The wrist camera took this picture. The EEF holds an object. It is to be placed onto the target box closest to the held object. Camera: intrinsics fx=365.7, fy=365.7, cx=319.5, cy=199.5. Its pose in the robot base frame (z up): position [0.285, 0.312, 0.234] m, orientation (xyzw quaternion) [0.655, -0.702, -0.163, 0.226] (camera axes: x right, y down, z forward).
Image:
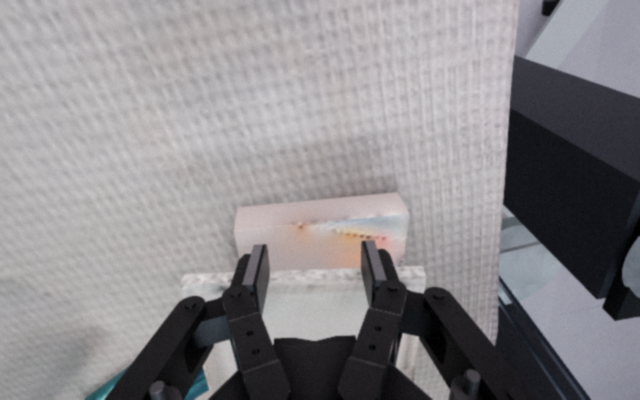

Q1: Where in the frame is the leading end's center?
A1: (309,327)

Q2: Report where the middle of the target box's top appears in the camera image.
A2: (325,273)

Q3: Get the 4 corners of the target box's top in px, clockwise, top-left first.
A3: (232,229), (410,213), (399,307), (252,324)

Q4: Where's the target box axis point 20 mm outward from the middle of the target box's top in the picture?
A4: (328,292)

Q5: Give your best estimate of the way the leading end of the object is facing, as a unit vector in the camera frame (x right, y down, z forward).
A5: [-0.02, -0.51, 0.86]

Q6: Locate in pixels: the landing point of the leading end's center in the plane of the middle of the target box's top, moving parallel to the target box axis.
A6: (304,279)

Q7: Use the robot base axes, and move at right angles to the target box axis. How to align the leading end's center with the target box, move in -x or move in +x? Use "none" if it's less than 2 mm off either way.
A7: +x

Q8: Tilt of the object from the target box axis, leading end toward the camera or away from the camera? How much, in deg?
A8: 2° away

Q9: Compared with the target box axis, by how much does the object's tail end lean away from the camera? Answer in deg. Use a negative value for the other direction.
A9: -2

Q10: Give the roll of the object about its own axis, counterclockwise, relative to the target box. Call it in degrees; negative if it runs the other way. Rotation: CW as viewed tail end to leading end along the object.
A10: -1

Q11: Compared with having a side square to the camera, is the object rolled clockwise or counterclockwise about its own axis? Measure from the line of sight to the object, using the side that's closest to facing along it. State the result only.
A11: Counterclockwise

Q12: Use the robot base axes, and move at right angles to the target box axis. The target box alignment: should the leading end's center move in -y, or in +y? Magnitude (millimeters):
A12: 15.9 mm -y

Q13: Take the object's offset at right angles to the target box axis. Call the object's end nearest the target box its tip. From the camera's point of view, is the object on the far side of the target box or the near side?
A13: The far side

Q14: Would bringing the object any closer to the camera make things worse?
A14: No

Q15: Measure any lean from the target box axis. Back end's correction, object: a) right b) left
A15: a

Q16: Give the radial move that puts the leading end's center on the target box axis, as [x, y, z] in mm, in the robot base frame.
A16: [4.2, -15.9, 0.0]

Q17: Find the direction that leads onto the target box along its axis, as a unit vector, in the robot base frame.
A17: [0.00, 0.00, -1.00]
